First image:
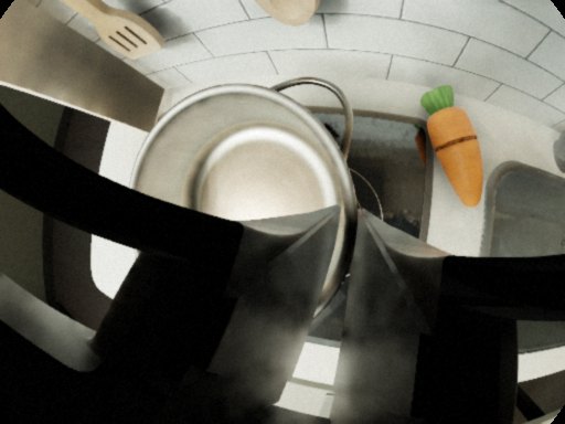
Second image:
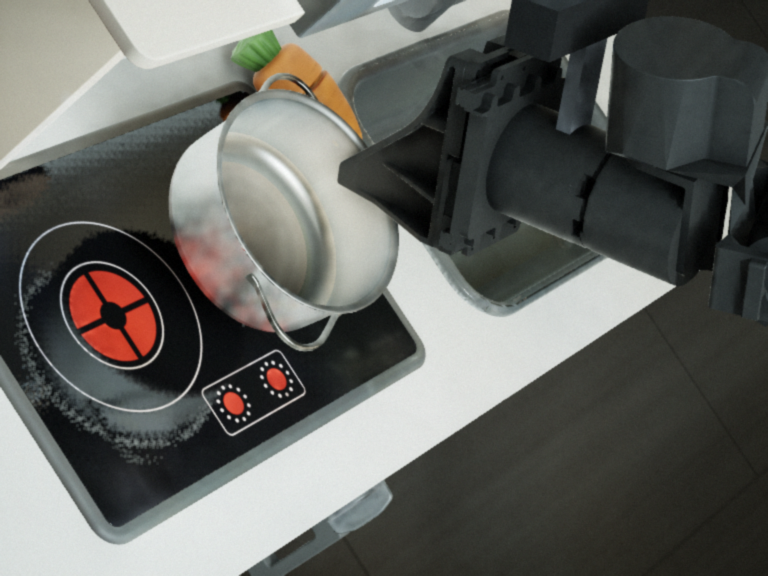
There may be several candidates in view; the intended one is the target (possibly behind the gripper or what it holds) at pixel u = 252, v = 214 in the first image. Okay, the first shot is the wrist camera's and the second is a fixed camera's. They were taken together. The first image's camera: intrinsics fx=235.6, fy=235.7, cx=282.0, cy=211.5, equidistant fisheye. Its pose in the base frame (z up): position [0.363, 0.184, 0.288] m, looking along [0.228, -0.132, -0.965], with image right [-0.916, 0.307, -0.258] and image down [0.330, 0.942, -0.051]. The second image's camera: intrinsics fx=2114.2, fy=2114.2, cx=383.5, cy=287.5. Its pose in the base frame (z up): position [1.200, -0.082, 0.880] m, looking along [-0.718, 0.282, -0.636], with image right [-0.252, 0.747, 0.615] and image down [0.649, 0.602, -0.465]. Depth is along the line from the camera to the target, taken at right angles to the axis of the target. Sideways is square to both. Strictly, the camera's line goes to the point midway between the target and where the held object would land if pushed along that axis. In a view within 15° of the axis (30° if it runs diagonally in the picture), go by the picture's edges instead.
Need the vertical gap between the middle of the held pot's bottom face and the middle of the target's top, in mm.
38.3 mm
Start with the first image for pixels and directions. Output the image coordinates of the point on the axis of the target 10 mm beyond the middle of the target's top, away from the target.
x=248, y=214
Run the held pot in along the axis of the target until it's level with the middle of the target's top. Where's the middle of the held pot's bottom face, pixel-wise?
x=274, y=213
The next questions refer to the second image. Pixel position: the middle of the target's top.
x=186, y=287
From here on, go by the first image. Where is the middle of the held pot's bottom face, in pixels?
x=256, y=210
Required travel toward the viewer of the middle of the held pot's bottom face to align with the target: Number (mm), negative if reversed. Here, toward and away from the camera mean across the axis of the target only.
-17.8
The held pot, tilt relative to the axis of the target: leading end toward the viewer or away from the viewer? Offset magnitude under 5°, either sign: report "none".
none
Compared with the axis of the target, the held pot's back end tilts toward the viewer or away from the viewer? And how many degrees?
Away, 1°
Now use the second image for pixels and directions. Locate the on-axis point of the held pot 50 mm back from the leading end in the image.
x=308, y=201
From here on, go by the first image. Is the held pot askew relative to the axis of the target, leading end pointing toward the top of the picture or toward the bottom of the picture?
Up
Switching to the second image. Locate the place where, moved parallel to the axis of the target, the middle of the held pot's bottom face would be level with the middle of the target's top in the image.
x=204, y=271
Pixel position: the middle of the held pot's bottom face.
x=245, y=236
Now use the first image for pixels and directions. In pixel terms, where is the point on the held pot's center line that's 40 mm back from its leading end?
x=224, y=216
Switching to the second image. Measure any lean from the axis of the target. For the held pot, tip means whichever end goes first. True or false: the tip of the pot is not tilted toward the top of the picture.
False
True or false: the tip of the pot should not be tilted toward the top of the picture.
True
